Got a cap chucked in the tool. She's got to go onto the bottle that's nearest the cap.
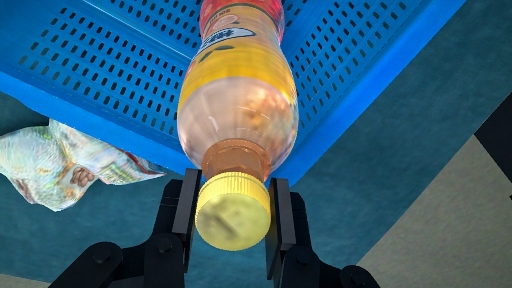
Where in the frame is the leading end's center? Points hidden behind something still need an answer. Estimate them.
[233, 202]
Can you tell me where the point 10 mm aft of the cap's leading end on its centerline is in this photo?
[233, 217]
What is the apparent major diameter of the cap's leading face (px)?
73 px
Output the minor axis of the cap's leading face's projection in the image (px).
59 px
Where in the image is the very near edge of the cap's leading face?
[234, 171]
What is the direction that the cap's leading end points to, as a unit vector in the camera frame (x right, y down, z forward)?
[-0.04, -0.47, 0.88]
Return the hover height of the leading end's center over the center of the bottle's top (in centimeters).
0.8 cm
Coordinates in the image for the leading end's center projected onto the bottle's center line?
[235, 199]
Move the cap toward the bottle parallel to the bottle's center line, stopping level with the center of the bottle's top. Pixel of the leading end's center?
[234, 189]
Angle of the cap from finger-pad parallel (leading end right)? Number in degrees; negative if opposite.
0
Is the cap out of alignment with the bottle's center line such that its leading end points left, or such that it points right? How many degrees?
0°
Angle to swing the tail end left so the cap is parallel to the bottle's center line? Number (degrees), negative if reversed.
0
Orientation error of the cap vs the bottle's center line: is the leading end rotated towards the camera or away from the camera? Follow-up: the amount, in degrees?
Away, 9°
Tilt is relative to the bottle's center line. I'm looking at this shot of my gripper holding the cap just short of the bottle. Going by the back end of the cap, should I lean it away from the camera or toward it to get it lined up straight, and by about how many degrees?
Away from the camera, 9°
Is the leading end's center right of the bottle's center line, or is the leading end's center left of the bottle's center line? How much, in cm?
Left, 0.1 cm
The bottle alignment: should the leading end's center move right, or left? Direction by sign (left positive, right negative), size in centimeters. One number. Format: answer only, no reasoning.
-0.1
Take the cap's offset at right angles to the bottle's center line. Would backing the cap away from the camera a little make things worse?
Yes
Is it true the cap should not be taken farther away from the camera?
Yes
